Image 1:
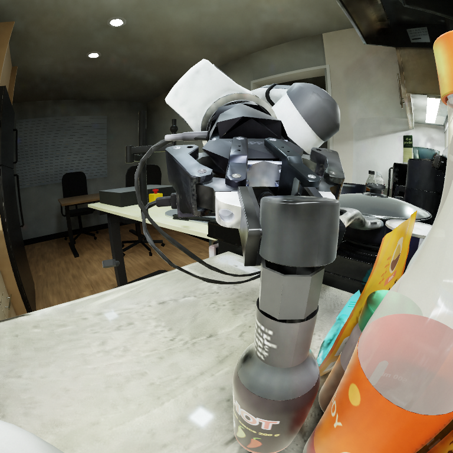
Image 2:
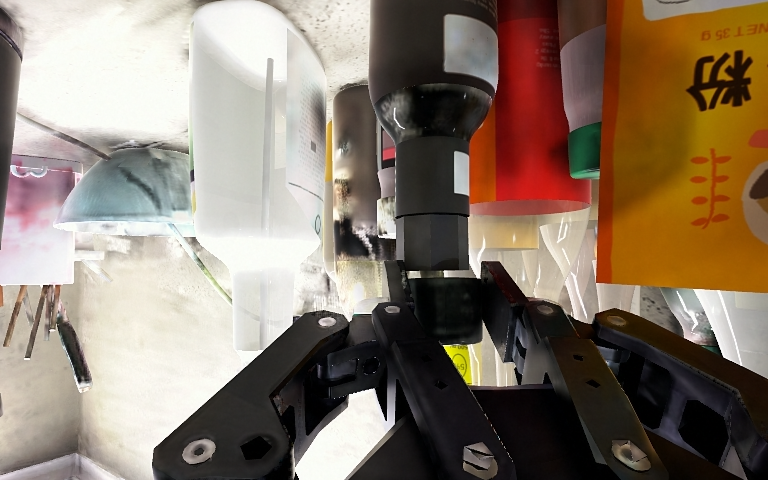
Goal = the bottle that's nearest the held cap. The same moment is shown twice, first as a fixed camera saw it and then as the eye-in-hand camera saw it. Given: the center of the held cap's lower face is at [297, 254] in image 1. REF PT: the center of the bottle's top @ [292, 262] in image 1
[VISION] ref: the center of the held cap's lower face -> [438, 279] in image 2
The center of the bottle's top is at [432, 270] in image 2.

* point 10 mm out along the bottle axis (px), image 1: [294, 240]
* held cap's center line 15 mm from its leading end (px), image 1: [299, 220]
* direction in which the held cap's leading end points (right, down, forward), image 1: [0.01, 0.98, 0.19]
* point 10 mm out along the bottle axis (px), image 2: [432, 295]
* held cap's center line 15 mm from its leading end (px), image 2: [439, 317]
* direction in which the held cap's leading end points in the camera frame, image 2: [-0.01, -0.99, 0.13]
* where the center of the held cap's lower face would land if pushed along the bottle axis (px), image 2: [438, 270]
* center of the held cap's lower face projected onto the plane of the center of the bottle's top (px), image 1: [296, 261]
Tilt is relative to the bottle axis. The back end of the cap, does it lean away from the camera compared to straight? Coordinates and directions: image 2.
No
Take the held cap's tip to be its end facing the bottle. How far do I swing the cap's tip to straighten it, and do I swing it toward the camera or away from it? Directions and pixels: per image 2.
4°, toward the camera
